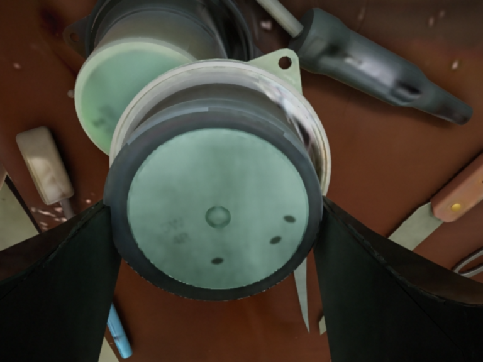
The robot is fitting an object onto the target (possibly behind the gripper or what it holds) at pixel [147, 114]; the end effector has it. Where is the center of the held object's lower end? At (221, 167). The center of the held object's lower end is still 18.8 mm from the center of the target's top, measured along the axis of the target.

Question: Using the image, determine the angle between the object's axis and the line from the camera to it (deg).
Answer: 23
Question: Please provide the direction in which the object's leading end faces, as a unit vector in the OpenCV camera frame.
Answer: [-0.01, -0.42, 0.91]
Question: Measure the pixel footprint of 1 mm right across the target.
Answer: 2.7
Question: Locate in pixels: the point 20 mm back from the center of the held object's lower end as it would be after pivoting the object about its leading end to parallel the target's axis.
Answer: (216, 204)
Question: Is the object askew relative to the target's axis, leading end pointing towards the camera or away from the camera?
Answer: away
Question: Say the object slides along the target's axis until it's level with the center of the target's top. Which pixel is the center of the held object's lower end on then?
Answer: (224, 138)
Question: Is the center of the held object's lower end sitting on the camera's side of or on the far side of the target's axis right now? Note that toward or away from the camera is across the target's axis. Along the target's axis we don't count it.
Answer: far side
